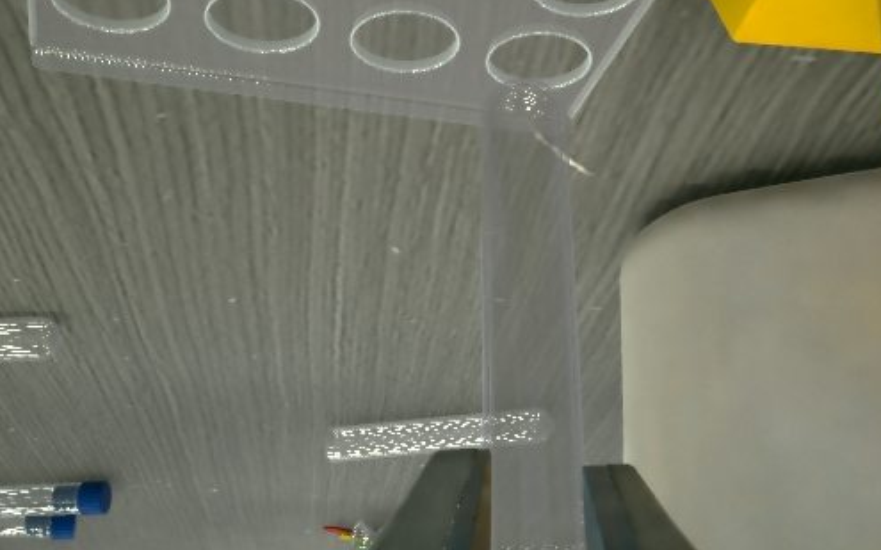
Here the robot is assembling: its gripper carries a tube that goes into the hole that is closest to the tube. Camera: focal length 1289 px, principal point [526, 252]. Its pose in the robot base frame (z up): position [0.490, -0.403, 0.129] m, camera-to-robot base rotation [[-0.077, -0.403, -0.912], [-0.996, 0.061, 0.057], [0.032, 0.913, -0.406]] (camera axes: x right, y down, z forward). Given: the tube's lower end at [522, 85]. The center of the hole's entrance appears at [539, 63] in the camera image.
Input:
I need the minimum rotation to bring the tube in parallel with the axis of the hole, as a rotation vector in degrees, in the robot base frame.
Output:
[0, -3, 0]
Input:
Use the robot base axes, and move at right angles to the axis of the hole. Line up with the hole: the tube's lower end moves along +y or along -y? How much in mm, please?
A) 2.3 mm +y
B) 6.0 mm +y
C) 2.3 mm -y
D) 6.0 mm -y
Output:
C
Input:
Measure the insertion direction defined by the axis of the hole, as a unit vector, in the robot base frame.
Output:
[0.00, 0.00, -1.00]
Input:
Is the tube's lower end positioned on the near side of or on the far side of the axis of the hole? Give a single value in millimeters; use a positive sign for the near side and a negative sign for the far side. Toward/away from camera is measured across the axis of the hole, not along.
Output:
-0.1
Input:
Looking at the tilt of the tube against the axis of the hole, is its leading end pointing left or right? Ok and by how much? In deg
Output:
0°
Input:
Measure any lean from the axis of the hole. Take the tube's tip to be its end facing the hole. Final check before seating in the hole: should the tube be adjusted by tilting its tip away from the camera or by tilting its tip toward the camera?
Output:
It should be adjusted by tilting its tip 3° toward the camera.
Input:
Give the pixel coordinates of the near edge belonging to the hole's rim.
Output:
[538, 35]
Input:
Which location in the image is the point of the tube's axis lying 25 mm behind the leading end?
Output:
[527, 250]
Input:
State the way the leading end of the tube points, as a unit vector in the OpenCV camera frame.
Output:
[-0.03, -0.89, 0.45]
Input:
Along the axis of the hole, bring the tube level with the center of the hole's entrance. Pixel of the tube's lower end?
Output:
[521, 64]
